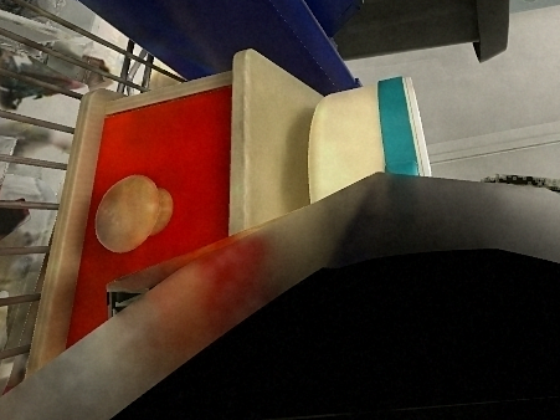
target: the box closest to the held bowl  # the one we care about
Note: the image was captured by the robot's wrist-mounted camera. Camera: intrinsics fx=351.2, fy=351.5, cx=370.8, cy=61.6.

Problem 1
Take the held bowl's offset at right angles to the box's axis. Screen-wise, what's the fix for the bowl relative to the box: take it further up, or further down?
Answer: Take it further down on the screen.
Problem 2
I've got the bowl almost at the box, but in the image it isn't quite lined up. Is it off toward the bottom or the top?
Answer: top
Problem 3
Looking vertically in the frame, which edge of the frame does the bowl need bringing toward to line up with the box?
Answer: The bottom edge
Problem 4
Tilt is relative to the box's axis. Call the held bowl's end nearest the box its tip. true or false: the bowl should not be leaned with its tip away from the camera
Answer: false
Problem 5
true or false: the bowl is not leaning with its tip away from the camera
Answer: true
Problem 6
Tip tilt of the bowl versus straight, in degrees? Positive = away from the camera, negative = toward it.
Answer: -8°
